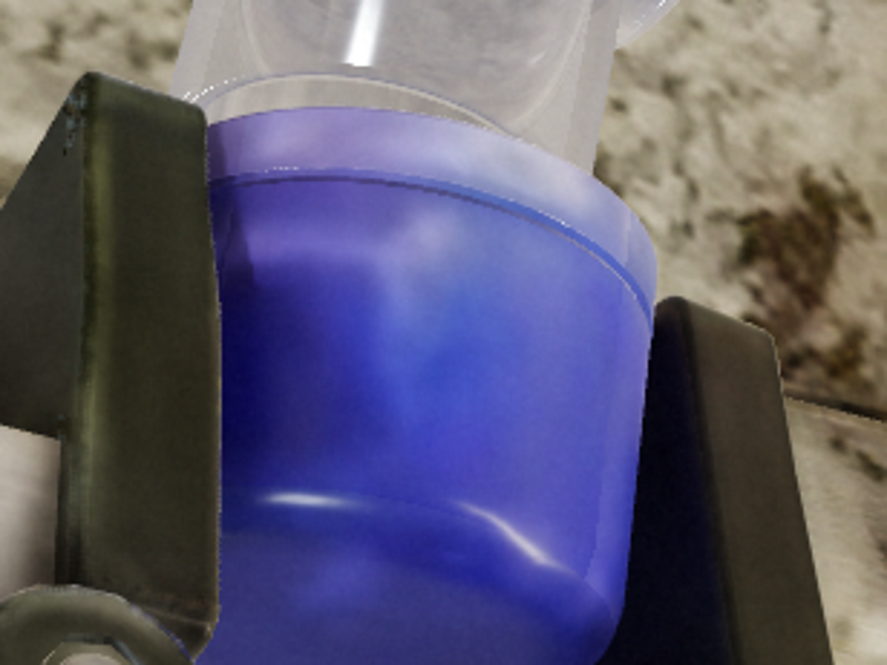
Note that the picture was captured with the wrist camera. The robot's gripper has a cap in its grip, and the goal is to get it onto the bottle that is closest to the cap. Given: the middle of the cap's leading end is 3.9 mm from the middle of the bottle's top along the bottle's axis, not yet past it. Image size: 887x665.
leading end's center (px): (388, 244)
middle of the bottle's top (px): (368, 182)
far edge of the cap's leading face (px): (361, 359)
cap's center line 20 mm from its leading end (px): (343, 568)
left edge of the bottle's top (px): (157, 136)
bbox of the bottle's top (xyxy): [157, 61, 583, 290]
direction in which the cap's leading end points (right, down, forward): [0.16, -0.85, 0.51]
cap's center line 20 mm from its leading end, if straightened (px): (319, 563)
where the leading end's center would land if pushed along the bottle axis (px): (400, 186)
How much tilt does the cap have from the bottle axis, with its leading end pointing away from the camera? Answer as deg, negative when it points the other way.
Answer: 0.0
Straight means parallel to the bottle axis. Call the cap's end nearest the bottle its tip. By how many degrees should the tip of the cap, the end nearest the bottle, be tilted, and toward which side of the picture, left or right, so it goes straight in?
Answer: 3.8° to the right
